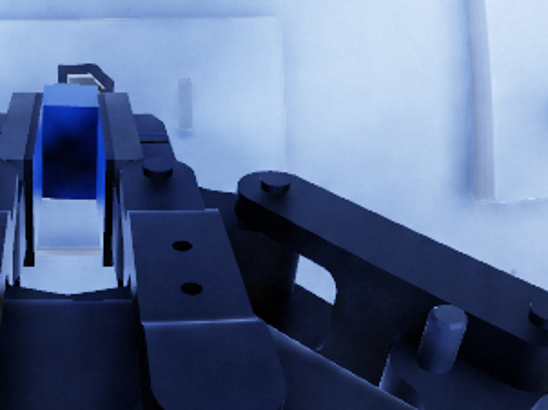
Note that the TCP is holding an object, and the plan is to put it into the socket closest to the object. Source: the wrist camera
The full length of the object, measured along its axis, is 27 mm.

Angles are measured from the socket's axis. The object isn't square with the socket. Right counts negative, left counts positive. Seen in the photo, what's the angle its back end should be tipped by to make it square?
3.1°
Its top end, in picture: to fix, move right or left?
left
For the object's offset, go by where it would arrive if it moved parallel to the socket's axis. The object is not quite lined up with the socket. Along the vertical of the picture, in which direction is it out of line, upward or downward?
Downward
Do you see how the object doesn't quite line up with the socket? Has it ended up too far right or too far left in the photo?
It's ended up too far left.
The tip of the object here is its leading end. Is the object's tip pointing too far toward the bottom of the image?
No
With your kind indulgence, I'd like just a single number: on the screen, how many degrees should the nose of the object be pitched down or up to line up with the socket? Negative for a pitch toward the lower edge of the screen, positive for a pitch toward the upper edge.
-18.7°
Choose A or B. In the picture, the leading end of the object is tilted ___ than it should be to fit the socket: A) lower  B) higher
B
